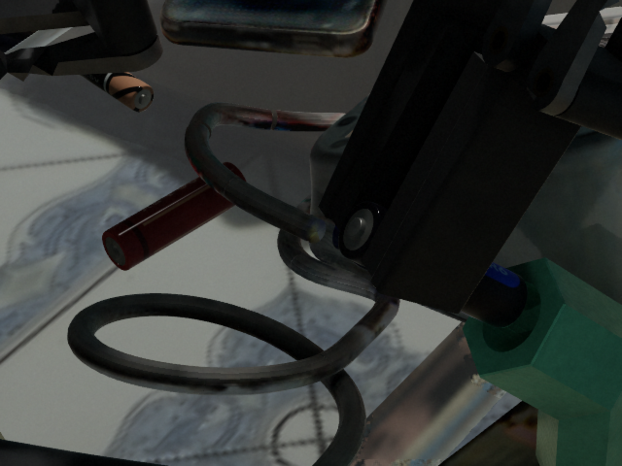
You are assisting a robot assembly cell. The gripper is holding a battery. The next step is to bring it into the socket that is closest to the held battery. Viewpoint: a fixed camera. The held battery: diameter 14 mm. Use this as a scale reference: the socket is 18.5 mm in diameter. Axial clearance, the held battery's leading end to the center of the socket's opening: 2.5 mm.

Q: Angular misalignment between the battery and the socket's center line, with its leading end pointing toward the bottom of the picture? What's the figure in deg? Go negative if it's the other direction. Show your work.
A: Leading end at [507, 301]
50 mm back along its center line: [354, 227]
If it were straight, that would be at [360, 214]
The difference has a component of 14.4 px toward the bottom of the picture
At about 4.46 px/mm, that's 14.4 / 4.46 = 3.2 mm
Its rear end leans asin(3.2 / 50) = 4° that way, so its leading end points toward the top of the picture
=> -4
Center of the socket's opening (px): [511, 316]
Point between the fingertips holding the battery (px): [392, 248]
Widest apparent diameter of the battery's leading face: 58 px
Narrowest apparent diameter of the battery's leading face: 38 px
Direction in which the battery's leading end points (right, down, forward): [0.75, 0.36, 0.55]
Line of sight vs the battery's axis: 49°
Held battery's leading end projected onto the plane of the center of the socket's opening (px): [514, 305]
